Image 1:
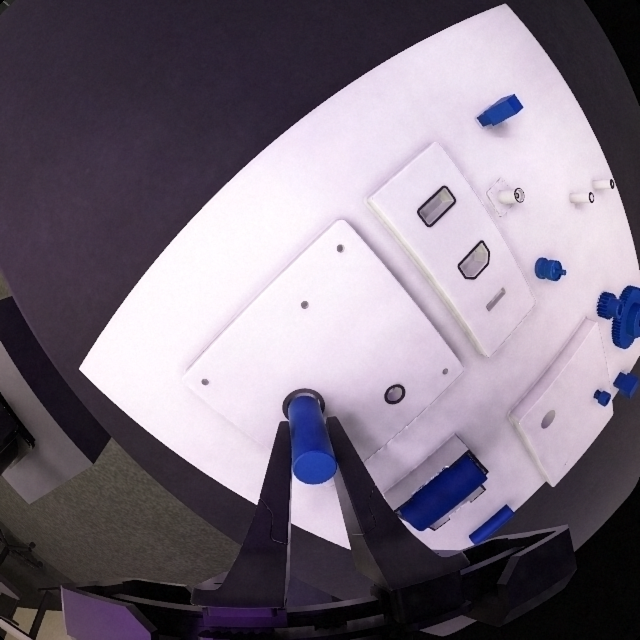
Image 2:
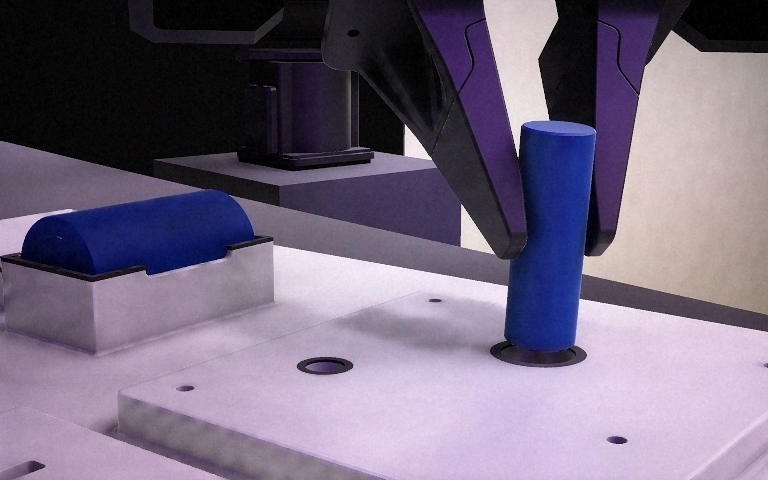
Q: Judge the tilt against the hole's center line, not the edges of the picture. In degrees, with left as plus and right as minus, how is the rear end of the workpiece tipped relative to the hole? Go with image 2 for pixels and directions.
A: -3°

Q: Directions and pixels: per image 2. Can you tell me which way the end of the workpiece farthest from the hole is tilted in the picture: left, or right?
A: Right

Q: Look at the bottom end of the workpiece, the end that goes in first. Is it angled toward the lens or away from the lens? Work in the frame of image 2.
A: away

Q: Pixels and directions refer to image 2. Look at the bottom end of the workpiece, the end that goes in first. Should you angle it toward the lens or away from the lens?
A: toward
